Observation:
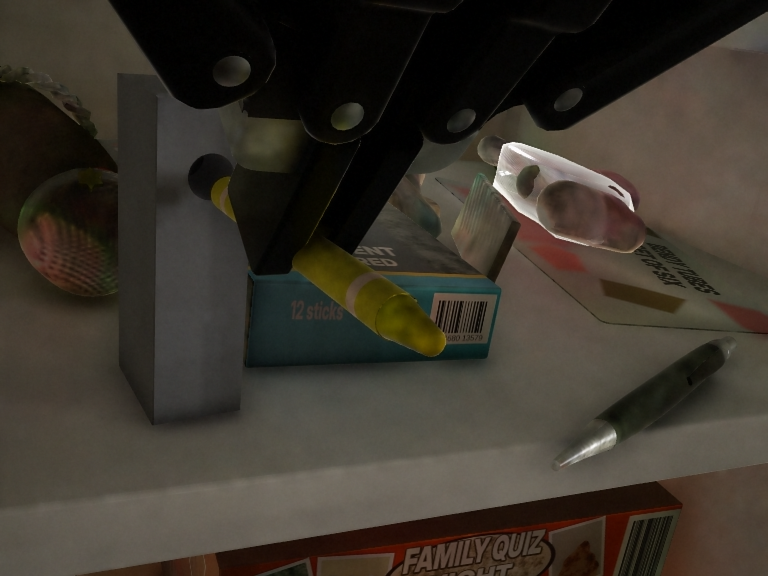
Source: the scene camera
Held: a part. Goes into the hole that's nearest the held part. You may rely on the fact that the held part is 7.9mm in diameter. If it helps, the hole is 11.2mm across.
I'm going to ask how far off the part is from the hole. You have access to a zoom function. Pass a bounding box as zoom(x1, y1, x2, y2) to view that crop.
zoom(160, 130, 280, 250)
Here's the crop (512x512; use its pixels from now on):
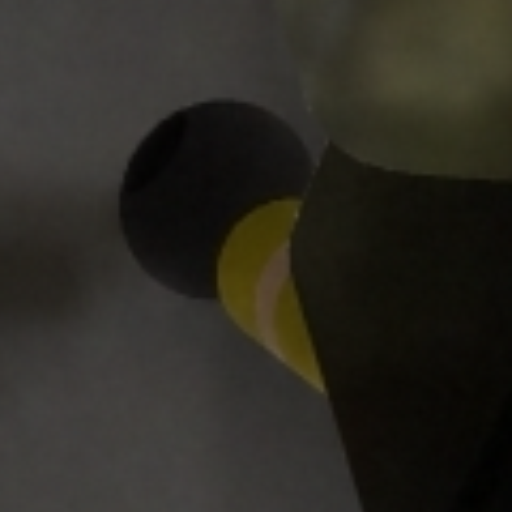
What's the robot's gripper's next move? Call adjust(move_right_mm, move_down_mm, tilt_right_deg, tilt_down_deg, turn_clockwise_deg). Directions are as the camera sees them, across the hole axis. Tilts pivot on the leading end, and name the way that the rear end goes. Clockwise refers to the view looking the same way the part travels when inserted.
adjust(-0.6, -1.7, 0, 0, 0)
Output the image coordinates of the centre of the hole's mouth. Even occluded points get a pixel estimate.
(220, 201)
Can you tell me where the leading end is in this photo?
(277, 262)
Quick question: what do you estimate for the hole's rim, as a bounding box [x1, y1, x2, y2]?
[119, 100, 318, 299]
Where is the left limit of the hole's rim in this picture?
(119, 216)
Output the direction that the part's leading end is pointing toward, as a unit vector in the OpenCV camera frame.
[-0.51, -0.35, 0.79]
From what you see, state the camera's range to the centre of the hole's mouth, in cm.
18.7 cm
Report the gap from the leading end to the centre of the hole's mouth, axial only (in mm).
6.8
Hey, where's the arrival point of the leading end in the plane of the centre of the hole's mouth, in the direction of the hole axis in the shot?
(233, 229)
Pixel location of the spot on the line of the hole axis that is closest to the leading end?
(263, 232)
